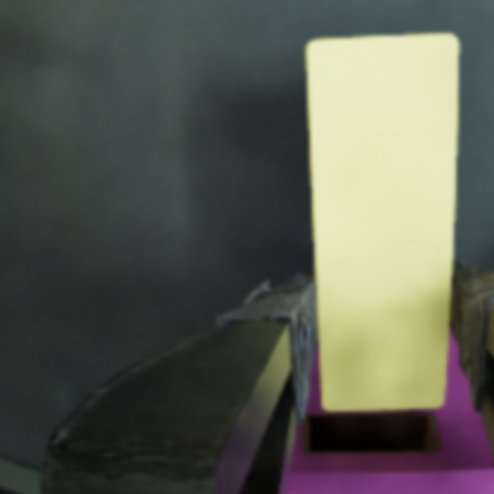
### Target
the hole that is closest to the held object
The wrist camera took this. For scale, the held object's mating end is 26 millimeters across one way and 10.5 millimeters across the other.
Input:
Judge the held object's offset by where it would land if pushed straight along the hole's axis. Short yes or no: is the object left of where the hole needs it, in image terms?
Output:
No
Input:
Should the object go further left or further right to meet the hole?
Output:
left
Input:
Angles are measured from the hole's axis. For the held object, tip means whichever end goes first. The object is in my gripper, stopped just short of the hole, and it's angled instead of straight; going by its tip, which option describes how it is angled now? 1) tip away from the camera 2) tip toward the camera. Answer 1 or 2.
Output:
2
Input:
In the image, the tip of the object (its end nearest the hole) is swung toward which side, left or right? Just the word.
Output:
right
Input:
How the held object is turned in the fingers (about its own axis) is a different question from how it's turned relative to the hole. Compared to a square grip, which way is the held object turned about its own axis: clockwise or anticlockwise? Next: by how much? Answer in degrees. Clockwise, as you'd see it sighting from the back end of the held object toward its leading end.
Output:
0.6° clockwise
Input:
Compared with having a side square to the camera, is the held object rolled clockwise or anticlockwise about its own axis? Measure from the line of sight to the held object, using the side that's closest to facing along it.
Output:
Anticlockwise
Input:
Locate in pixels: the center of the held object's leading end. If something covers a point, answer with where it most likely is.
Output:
[382, 399]
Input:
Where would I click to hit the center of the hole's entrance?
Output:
[370, 432]
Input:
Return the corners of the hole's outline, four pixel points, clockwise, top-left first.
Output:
[309, 415], [427, 414], [434, 450], [309, 451]
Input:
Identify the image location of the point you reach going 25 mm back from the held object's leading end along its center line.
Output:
[382, 295]
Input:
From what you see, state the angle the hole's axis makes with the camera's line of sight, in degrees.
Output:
47.3
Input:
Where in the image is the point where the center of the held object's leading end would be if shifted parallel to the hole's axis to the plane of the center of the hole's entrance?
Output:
[379, 437]
